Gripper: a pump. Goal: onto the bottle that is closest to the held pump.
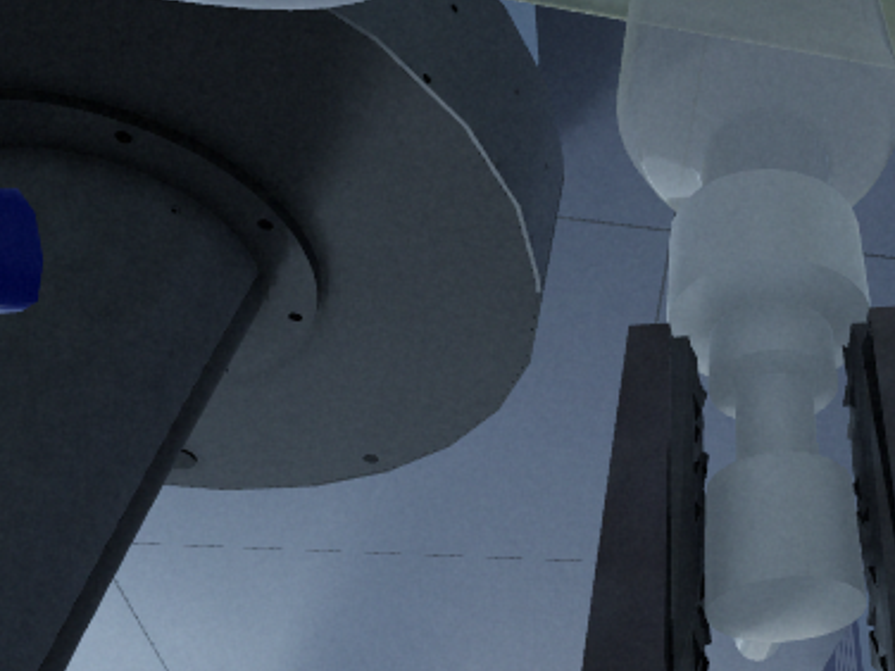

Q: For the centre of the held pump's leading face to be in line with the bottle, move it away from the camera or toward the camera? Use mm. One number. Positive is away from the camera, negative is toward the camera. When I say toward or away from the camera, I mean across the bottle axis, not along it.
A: 3.3
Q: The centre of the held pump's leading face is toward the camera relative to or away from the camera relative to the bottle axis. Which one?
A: Toward
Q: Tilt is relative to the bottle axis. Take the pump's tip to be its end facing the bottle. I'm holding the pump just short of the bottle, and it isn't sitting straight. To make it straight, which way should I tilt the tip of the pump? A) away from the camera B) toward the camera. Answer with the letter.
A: A
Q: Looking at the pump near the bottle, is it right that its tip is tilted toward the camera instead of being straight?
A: Yes
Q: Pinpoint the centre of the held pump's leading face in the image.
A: [765, 236]
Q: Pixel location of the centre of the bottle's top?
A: [765, 169]
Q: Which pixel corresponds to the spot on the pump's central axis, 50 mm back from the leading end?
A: [782, 613]
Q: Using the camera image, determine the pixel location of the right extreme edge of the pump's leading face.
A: [858, 232]
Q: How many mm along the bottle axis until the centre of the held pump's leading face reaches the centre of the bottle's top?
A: 18.4 mm
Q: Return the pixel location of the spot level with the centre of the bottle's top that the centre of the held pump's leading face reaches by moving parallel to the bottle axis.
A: [760, 151]
